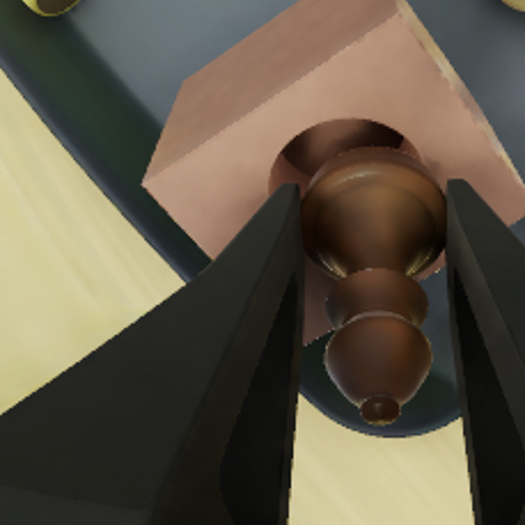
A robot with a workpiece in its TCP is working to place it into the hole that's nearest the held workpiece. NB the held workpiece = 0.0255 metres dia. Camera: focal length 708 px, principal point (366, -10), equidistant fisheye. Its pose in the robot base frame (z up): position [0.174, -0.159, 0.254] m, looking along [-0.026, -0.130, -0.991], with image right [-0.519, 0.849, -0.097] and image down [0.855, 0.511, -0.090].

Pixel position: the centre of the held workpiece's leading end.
(373, 205)
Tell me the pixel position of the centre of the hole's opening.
(348, 189)
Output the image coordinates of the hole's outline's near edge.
(336, 118)
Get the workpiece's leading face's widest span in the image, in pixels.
139 px
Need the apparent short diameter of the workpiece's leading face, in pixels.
117 px
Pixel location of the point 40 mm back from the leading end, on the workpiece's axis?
(378, 363)
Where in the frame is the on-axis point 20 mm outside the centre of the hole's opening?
(356, 255)
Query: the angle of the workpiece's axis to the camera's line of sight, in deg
31.3 degrees
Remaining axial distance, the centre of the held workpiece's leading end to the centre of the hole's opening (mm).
3.2 mm
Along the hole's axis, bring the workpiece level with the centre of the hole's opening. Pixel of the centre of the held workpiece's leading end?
(372, 195)
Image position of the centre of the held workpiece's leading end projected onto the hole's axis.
(349, 199)
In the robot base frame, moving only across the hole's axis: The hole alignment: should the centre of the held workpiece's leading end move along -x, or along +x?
+x
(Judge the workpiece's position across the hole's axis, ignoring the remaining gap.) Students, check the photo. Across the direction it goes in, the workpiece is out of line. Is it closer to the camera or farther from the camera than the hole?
Farther
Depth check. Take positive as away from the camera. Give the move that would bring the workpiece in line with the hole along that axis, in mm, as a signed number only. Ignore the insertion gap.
-2.0
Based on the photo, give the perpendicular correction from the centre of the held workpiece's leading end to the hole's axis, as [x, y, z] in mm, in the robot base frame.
[1.1, -4.2, 1.3]
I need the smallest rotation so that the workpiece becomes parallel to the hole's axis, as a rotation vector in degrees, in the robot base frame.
[-4, -2, 1]
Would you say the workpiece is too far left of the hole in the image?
No
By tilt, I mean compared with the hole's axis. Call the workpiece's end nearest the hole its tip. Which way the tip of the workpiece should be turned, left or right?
It should be turned to the left.
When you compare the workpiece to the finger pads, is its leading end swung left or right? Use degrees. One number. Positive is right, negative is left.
-0.8
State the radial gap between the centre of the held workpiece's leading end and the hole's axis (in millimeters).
4.5 mm
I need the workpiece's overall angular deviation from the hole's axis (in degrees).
4.6 degrees
